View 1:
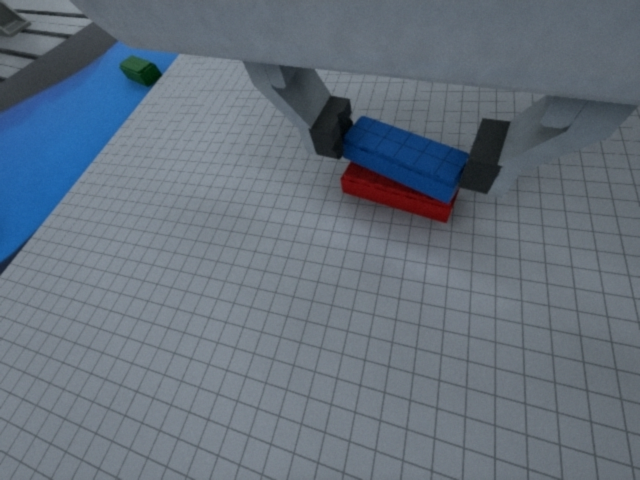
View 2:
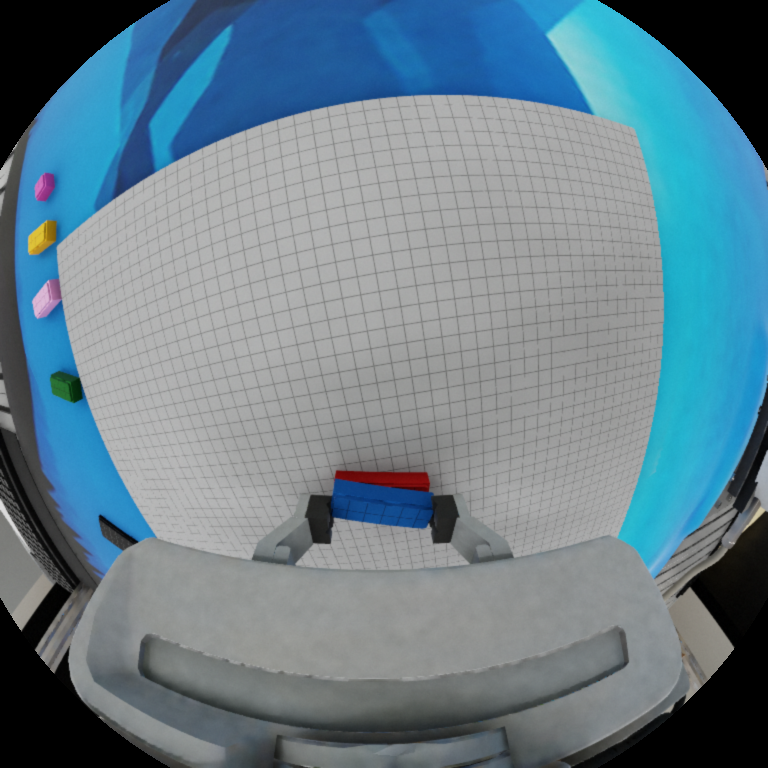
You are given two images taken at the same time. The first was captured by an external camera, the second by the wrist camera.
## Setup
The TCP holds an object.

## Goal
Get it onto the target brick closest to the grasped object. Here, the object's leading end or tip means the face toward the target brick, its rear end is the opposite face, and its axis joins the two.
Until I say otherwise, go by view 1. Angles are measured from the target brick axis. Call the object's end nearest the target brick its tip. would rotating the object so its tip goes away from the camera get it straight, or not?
no
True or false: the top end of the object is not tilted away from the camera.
True
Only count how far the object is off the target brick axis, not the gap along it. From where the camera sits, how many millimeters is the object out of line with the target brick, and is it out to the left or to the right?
0.7 mm, to the right
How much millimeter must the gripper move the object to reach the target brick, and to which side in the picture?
0.7 mm to the left
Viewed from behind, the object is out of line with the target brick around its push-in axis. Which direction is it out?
Clockwise
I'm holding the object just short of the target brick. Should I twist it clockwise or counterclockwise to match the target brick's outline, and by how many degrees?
Counterclockwise, 10 degrees.
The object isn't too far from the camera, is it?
Yes, it is.
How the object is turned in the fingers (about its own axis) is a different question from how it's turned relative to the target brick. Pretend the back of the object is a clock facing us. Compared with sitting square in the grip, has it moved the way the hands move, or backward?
It has moved the way the hands move, 12°.
